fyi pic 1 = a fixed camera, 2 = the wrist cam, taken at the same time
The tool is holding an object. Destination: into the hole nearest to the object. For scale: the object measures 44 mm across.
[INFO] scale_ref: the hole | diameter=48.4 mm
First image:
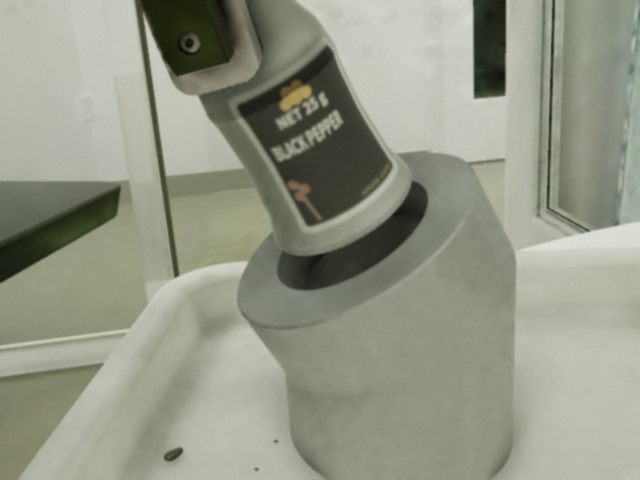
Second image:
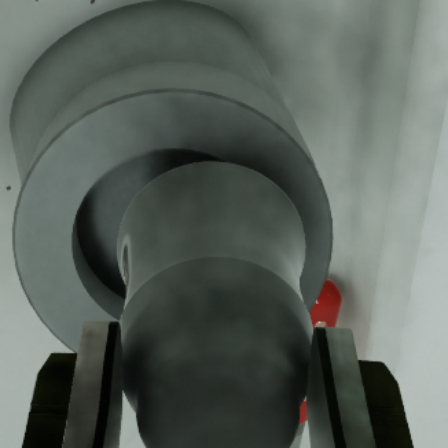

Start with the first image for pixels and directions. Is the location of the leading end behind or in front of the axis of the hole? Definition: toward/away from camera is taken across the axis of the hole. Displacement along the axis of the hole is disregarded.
Behind
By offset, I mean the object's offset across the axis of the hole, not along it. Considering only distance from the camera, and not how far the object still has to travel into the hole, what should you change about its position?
Move it closer to the camera
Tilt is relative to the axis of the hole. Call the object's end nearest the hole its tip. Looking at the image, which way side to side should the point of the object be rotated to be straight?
Right
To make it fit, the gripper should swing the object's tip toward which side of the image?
Right
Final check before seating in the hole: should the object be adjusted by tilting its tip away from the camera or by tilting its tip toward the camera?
It should be adjusted by tilting its tip 2° toward the camera.
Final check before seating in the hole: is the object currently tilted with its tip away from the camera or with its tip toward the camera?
It is tilted with its tip 2° away from the camera.
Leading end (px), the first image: (343, 207)
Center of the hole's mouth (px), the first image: (350, 231)
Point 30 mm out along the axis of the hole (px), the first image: (296, 145)
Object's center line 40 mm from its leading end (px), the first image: (277, 90)
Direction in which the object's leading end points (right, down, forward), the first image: [0.46, 0.76, 0.46]
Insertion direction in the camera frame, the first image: [0.49, 0.76, 0.42]
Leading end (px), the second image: (211, 247)
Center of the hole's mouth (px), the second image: (173, 245)
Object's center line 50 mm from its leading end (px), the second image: (215, 363)
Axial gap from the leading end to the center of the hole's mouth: 4 mm
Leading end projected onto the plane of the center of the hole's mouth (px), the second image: (210, 241)
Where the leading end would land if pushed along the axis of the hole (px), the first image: (349, 217)
